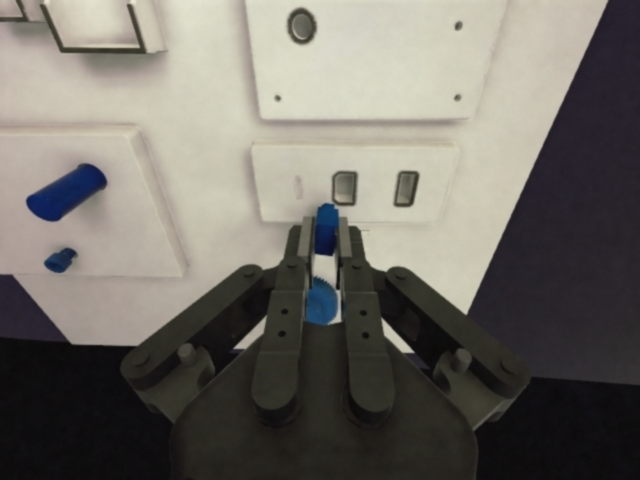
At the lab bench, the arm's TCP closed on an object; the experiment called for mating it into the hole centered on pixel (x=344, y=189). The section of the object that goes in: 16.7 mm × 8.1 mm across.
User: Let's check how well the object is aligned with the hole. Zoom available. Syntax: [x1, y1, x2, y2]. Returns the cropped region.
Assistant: [250, 160, 370, 280]
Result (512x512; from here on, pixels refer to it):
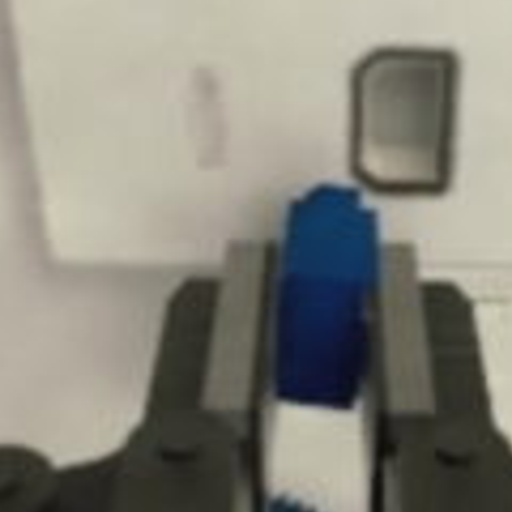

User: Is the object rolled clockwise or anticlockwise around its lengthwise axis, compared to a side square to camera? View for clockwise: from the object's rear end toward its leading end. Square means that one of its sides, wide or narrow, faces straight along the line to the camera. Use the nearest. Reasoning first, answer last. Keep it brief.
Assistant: Across its leading end, its midline runs from [297, 230] to [351, 237]
Square to the camera, that would run from [297, 233] to [352, 235]
So it's rolled about 6° clockwise
=> Clockwise

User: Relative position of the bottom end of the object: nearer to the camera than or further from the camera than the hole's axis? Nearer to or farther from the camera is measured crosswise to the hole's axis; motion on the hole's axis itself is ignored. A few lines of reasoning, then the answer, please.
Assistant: Leading end at [324, 234], hole at [402, 124]
Gap along the axis ≈ 7.9 mm
Pushed straight in, it lands at [325, 206]
Its miss has a component of 79.3 px further from the camera
Scale that way ≈ 6.07 px/mm
Offset = 79.3 / 6.07 = 13.1 mm
=> Further

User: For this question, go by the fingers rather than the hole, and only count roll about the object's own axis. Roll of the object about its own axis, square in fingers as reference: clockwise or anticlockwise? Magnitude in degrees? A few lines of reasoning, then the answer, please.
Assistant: Across its leading end, its midline runs from [297, 230] to [351, 237]
Square in the fingers, that would run from [297, 233] to [352, 234]
So it's rolled about 8° clockwise
=> Clockwise, 8 deg

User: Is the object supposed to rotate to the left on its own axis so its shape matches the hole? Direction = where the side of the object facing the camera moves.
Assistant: Yes

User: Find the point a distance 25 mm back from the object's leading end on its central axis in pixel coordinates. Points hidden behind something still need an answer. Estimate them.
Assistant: [320, 339]

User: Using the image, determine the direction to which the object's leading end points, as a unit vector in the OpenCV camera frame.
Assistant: [0.04, -0.61, 0.79]

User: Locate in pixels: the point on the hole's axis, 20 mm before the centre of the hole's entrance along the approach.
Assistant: [407, 195]

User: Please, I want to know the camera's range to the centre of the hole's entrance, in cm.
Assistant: 18.2 cm

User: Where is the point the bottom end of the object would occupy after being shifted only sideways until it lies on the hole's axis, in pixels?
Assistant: [404, 151]
